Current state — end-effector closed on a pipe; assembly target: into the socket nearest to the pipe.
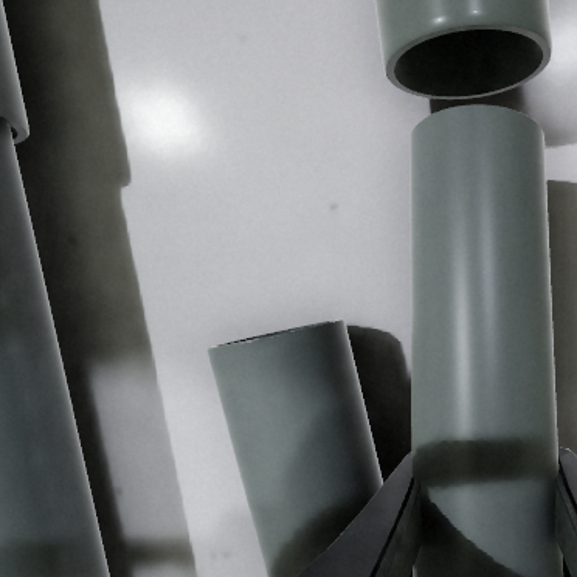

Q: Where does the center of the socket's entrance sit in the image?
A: (468, 66)
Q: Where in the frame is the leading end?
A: (477, 142)
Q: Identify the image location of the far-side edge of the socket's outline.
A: (471, 93)
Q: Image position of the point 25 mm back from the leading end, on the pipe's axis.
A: (480, 265)
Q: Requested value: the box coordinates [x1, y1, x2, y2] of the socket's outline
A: [396, 29, 541, 94]
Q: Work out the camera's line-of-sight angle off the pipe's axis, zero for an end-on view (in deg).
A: 62
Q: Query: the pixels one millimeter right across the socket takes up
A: 5.2
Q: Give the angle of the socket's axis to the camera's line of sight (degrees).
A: 68
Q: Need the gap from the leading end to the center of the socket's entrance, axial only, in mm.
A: 13.6
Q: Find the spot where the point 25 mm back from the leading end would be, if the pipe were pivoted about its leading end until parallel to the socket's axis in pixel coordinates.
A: (491, 268)
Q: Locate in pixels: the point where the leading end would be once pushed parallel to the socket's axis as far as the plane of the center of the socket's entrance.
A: (469, 70)
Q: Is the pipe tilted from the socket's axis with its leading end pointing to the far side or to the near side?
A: Far side
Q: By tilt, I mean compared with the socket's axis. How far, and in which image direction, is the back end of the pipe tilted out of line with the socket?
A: 5° to the left
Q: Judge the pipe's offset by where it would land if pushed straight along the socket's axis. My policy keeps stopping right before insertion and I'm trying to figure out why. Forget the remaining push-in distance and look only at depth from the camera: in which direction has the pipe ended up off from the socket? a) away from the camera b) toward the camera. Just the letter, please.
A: a
